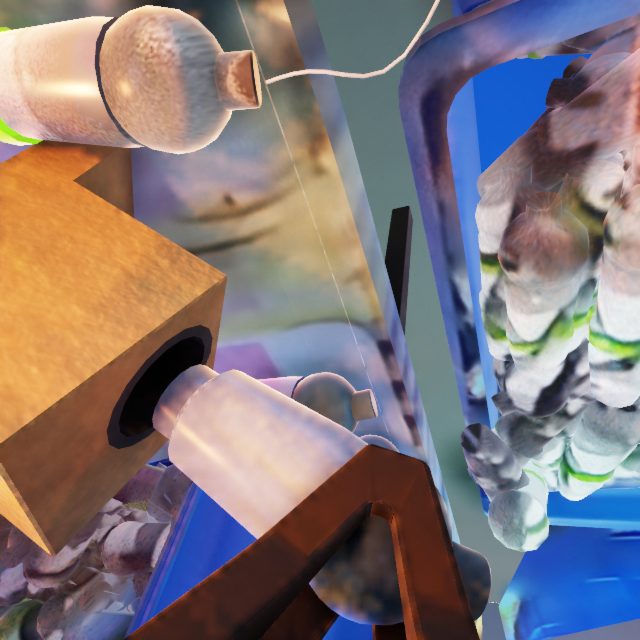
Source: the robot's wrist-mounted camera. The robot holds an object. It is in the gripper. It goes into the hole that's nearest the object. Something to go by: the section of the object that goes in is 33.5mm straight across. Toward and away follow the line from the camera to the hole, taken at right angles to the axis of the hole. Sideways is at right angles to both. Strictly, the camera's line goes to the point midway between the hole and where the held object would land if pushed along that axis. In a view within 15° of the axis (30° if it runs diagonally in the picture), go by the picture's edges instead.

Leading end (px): (183, 398)
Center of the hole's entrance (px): (165, 386)
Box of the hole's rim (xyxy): [119, 336, 203, 437]
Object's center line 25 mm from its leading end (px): (251, 446)
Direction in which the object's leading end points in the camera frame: [-0.84, -0.46, 0.30]
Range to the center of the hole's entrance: 13.4 cm
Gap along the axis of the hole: 7.5 mm
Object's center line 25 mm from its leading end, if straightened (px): (254, 447)
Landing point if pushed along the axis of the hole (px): (162, 383)

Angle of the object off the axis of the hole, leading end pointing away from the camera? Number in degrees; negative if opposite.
8

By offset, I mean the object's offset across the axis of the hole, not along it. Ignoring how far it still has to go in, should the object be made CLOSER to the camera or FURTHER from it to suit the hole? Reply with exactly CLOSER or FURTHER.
FURTHER

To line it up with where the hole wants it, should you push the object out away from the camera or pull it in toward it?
Push out
